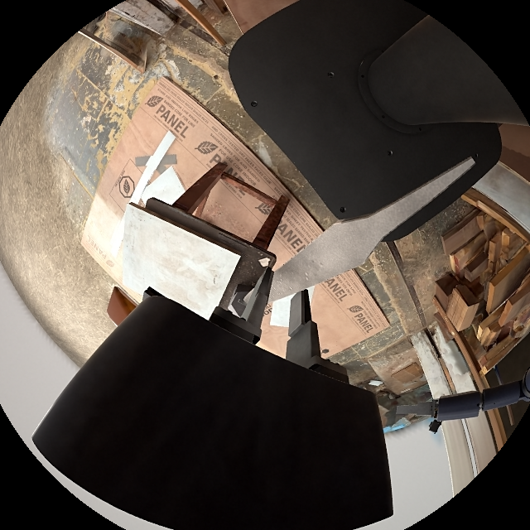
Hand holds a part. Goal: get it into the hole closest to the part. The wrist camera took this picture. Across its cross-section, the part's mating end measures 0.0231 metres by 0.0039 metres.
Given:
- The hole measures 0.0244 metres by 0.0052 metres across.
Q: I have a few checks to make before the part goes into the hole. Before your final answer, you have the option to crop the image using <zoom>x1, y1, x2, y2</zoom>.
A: <zoom>190, 260, 290, 360</zoom>
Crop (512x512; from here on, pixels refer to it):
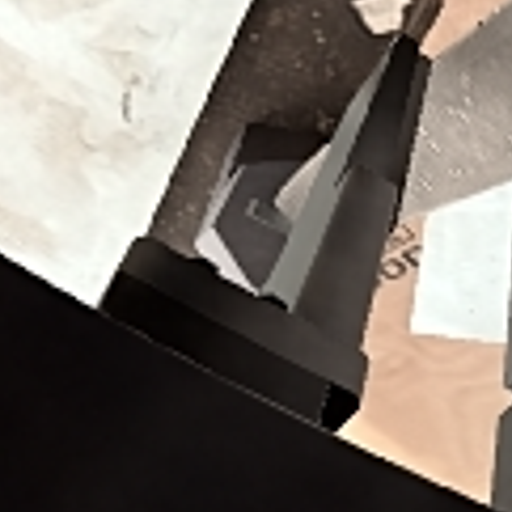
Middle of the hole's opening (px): (285, 224)
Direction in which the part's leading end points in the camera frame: [-0.29, 0.30, 0.91]
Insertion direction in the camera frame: [-0.29, 0.33, 0.90]
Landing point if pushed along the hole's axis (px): (287, 226)
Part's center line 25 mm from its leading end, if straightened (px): (310, 209)
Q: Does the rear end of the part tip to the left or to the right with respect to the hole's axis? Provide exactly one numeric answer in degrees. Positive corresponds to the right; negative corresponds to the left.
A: 0
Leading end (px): (293, 222)
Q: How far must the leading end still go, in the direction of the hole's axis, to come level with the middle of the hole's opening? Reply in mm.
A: Hard to tell when looking along the axis: probably 0 to 34 mm. A side view would help.
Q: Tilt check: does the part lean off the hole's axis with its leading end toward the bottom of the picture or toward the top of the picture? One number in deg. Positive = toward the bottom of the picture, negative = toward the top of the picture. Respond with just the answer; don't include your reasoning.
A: -2
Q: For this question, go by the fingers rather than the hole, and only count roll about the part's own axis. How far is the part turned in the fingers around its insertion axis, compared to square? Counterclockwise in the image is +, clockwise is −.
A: -24°
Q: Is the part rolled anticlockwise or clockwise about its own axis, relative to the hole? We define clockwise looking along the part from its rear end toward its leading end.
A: Clockwise
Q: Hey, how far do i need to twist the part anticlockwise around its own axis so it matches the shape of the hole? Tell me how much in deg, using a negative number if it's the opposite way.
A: 25
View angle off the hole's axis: 15°
